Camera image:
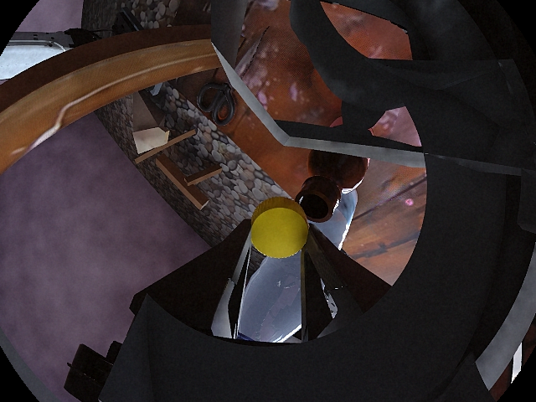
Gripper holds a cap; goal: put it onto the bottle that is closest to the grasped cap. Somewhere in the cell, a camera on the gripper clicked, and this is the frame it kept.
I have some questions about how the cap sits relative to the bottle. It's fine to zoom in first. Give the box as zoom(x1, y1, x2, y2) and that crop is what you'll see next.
zoom(230, 160, 370, 300)
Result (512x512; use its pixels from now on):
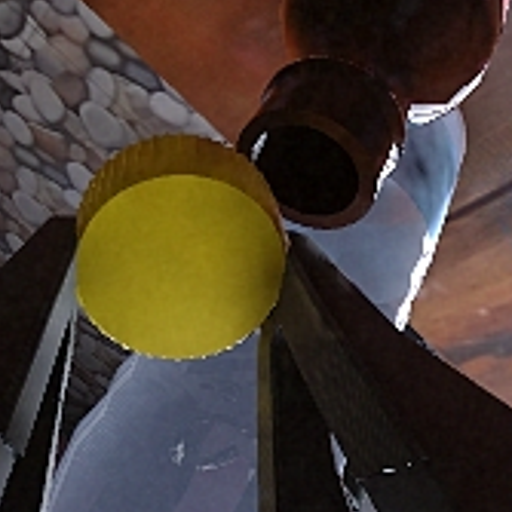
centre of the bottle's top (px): (305, 172)
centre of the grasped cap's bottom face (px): (177, 229)
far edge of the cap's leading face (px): (145, 311)
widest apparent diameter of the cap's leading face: 202 px
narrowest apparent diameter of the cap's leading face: 181 px
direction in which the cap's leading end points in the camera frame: [0.02, -0.34, 0.94]
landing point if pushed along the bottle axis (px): (234, 149)
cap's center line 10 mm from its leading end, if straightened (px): (145, 273)
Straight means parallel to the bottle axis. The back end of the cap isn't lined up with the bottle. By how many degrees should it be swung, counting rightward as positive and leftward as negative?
-18°
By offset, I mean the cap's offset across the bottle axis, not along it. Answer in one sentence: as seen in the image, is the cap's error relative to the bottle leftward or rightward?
Its error is leftward.
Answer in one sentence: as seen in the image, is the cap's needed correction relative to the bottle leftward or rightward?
Its needed correction is rightward.
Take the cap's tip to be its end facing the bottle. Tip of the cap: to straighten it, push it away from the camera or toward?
Toward
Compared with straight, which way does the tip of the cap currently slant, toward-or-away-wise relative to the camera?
Away from the camera
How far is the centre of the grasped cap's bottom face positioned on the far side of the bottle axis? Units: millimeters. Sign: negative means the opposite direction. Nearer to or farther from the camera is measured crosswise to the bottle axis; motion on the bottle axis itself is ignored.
+5
